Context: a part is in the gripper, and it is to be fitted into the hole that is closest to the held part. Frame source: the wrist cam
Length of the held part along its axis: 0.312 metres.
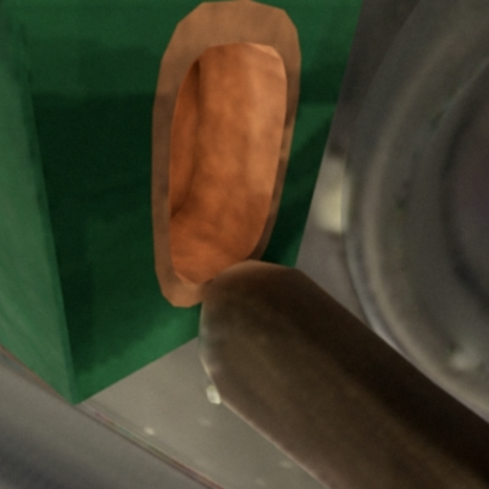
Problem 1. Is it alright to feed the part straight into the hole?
Not yet. Swing the part's back end 4.9° toward the top of the picture, pivoting on its leading end. Move the part 15.4 mm toward the top of the picture and 13.8 mm toward the viewer. Then push it straight in.

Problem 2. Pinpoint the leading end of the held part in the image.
[222, 308]

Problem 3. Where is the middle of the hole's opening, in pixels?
[229, 179]

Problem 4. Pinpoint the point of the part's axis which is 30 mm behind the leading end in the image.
[373, 433]

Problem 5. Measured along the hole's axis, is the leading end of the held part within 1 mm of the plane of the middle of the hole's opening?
yes

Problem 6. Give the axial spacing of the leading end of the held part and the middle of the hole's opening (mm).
0.3 mm

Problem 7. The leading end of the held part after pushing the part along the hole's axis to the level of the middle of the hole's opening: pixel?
[221, 307]

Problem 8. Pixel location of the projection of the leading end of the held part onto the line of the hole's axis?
[231, 180]
